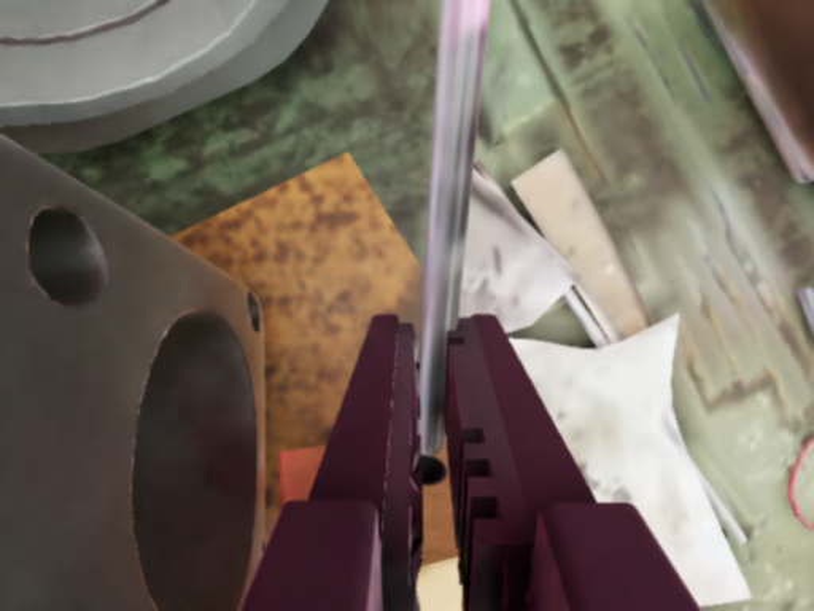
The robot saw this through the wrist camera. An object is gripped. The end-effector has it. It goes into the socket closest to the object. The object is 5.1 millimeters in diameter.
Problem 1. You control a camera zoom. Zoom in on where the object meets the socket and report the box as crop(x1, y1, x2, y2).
crop(310, 280, 540, 510)
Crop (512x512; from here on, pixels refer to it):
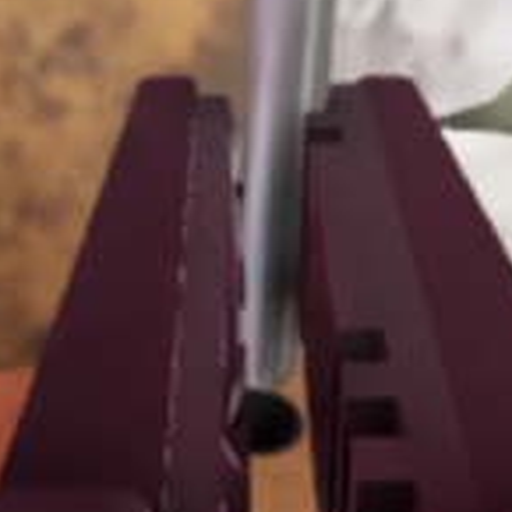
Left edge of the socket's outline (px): [217, 417]
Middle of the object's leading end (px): [265, 367]
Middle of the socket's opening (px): [257, 421]
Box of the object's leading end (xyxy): [230, 343, 300, 393]
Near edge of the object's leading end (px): [263, 393]
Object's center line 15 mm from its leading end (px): [279, 194]
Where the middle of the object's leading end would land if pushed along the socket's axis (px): [261, 416]
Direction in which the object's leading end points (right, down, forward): [-0.04, 0.90, 0.43]

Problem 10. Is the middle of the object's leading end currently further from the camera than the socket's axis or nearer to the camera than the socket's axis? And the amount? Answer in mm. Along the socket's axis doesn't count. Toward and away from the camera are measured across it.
0.5 mm further

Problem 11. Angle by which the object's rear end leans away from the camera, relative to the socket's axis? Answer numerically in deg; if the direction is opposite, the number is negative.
-3

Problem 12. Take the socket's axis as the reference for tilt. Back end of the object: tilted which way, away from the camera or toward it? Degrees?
Toward the camera, 3°
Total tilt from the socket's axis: 3°
